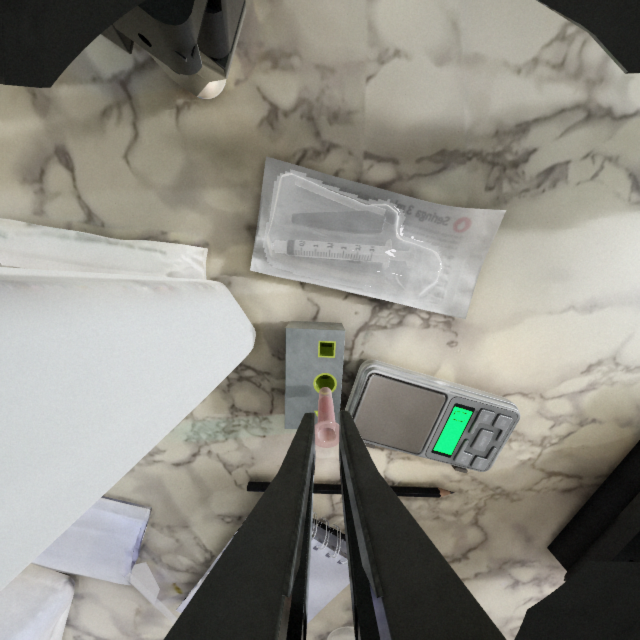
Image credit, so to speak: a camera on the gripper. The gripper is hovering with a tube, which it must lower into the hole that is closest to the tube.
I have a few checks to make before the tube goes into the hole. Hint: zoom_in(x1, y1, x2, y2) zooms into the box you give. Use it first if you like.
zoom_in(280, 350, 380, 450)
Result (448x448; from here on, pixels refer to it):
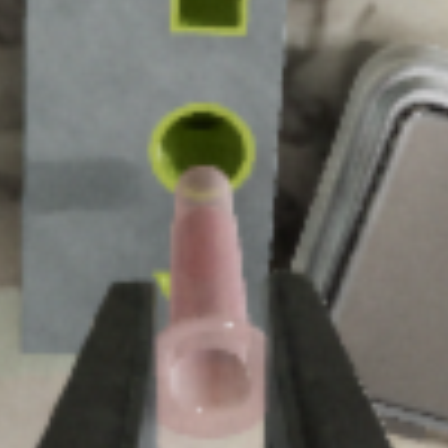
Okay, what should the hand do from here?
Swing the tube's tail end 4° closer to the camera, pivoting on its leading end. Move the tube 3.3 mm closer to the camera. Then slide it straight in.
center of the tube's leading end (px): (202, 190)
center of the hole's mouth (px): (201, 151)
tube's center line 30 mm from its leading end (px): (209, 362)
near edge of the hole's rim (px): (200, 111)
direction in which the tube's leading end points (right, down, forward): [0.00, -0.25, 0.97]
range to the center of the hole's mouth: 13.2 cm
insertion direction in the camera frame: [0.01, -0.19, 0.98]
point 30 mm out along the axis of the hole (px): (207, 289)
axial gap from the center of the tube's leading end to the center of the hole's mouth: 4.6 mm
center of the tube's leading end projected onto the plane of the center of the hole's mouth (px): (202, 172)
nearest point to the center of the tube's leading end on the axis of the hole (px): (202, 168)
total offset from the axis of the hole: 3.3 mm
